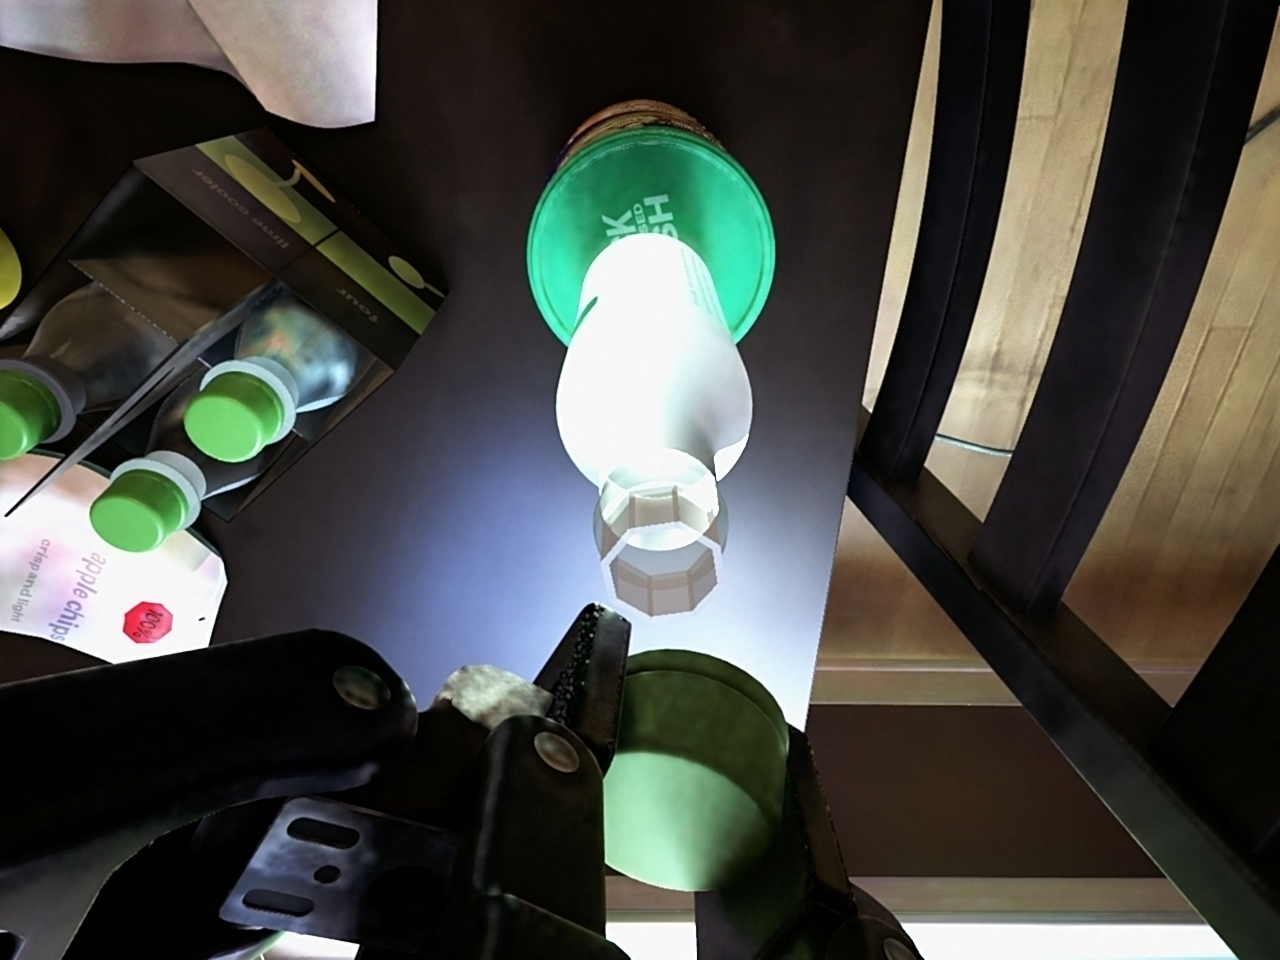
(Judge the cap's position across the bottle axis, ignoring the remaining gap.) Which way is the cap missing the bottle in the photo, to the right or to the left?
It's missing it to the right.

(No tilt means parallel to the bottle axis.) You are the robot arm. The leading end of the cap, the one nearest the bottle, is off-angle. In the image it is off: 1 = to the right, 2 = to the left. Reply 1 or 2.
1

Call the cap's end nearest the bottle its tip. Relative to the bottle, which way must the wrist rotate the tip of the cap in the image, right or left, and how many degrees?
Left, 13 degrees
